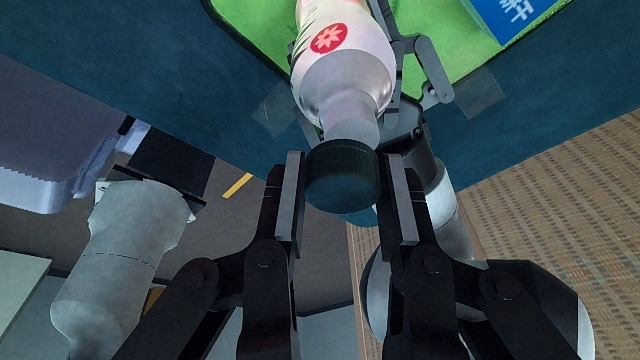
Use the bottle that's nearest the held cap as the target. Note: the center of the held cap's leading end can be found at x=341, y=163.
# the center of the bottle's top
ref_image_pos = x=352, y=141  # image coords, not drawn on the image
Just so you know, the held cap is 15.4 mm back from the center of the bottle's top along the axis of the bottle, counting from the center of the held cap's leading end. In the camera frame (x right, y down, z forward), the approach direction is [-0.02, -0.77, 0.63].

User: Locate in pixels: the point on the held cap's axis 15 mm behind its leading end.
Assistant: x=341, y=192
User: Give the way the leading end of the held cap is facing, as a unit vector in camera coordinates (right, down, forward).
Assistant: [0.03, -0.81, 0.58]
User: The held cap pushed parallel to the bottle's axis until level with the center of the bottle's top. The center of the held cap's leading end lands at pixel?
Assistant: x=338, y=140
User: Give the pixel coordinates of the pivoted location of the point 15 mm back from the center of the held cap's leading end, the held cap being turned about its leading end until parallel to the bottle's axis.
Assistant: x=344, y=190
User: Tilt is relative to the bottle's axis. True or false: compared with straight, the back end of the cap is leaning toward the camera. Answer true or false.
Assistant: false
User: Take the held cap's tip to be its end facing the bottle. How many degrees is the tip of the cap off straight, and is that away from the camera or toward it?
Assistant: 3°, toward the camera
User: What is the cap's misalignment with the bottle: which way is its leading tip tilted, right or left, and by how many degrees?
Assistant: Right, 4 degrees
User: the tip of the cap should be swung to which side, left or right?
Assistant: left
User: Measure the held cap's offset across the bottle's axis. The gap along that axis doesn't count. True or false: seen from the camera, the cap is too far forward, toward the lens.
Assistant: True
